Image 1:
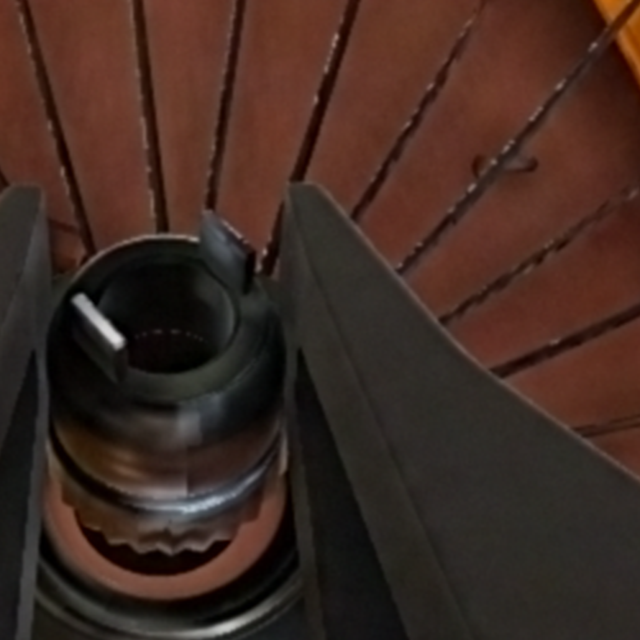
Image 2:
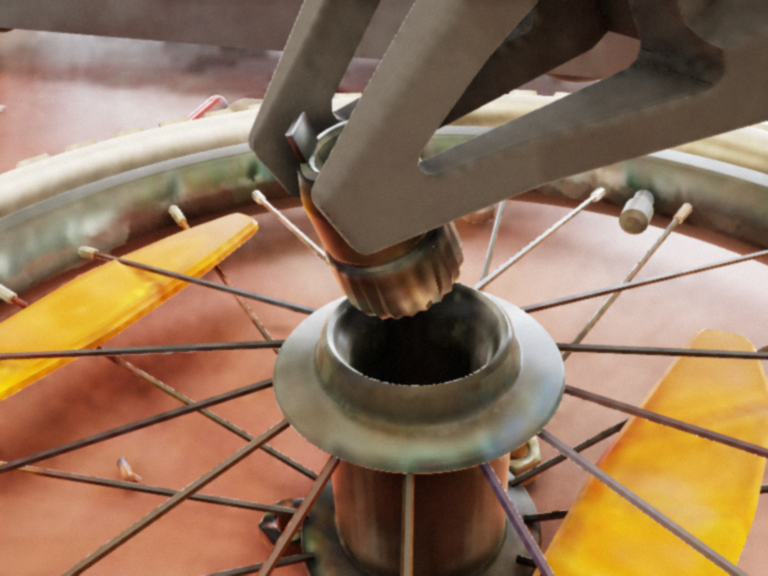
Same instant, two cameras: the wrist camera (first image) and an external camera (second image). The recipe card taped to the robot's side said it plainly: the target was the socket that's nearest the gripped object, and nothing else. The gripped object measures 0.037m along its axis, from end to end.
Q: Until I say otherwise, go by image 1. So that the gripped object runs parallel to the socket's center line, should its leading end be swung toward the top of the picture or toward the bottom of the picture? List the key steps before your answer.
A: Leading end at (167,461)
30 mm back along its center line: (164,319)
If it were straight, that would be at (172,443)
The difference has a component of 127.3 px toward the top of the picture
At about 11.58 px/mm, that's 127.3 / 11.58 = 11.0 mm
Its top leans asin(11.0 / 30) = 22° that way, so its leading end points toward the bottom of the picture
Final answer: up
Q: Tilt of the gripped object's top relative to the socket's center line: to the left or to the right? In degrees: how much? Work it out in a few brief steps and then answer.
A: Leading end at (167,461)
30 mm back along its center line: (164,319)
If it were straight, that would be at (172,443)
The difference has a component of 7.7 px to the left
At about 12.33 px/mm, that's 7.7 / 12.33 = 0.6 mm
Its top leans asin(0.6 / 30) = 1° that way, so its leading end points to the right
Final answer: 1° left
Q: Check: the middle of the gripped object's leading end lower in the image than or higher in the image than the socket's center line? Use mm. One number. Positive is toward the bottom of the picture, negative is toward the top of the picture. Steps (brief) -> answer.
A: Leading end at (167,461), socket at (163,482)
Gap along the axis ≈ 12.5 mm
Pushed straight in, it lands at (165,466)
Its miss has a component of 15.9 px toward the top of the picture
Scale that way ≈ 8.4 px/mm
Offset = 15.9 / 8.4 = 1.9 mm
Final answer: -1.9
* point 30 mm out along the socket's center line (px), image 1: (167,472)
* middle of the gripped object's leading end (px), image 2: (406,276)
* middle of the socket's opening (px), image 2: (416,326)
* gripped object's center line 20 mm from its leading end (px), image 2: (369,198)
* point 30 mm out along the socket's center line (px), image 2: (414,190)
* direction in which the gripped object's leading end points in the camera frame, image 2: [0.34, 0.65, 0.68]
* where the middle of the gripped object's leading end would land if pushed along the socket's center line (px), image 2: (408,329)
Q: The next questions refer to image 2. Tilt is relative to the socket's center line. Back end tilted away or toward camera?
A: toward
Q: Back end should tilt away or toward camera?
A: away
